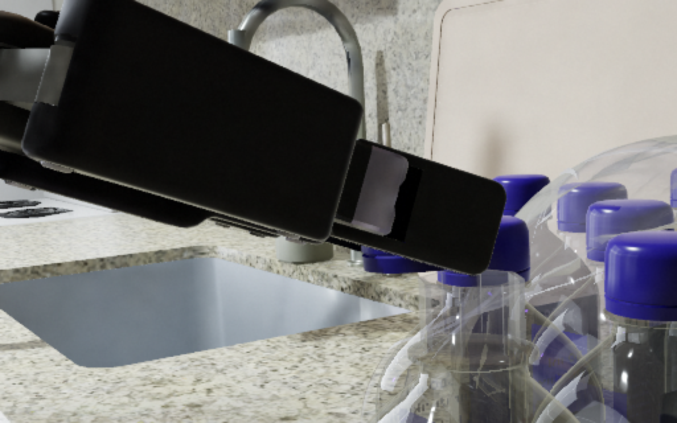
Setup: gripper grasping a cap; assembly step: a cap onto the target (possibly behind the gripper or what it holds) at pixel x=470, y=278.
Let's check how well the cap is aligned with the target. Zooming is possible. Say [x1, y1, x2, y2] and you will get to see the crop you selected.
[200, 93, 530, 423]
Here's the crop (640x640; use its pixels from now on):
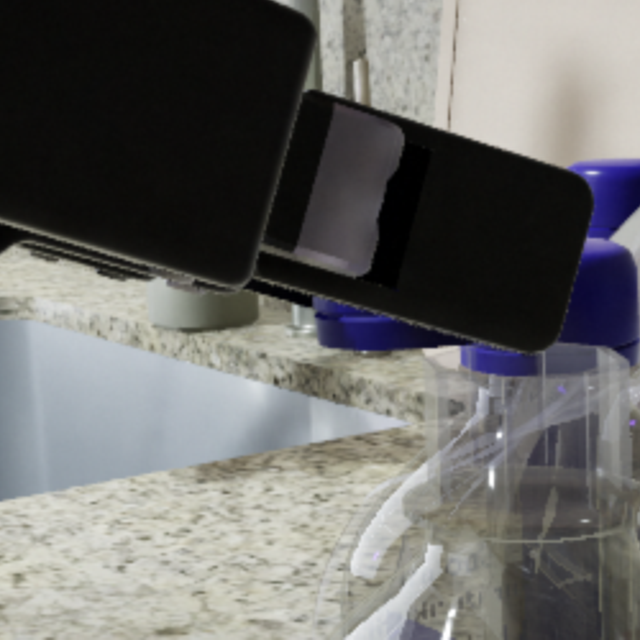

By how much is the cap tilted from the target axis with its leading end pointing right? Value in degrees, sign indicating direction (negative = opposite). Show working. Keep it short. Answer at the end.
Leading end at (439, 332)
10 mm back along its center line: (433, 253)
If it were straight, that would be at (437, 253)
The difference has a component of 4.2 px left
At about 8.05 px/mm, that's 4.2 / 8.05 = 0.5 mm
Its back end leans asin(0.5 / 10) = 3° that way, so its leading end points right
Answer: 3

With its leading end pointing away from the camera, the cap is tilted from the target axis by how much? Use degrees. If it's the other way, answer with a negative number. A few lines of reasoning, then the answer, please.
If it were straight, the cap would be seen about 80° from end-on
It's seen about 84° from end-on
Its back end leans 84 - 80 = 4° away from the camera, so its leading end points towards the camera
Answer: -4

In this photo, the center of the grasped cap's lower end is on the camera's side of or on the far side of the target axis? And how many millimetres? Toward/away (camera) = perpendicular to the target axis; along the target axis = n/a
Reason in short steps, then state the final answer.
Leading end at (439, 332), target at (524, 359)
Gap along the axis ≈ 3.5 mm
Pushed straight on, it lands at (440, 360)
Its miss has a component of 0.9 px away from the camera
Scale that way ≈ 1.49 px/mm
Offset = 0.9 / 1.49 = 0.6 mm
Answer: Far side, 0.6 mm

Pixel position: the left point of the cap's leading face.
(317, 342)

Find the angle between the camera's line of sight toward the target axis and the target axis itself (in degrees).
79°

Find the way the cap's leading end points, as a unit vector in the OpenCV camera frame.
[0.09, 0.99, 0.05]

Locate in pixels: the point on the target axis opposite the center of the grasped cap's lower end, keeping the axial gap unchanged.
(523, 331)
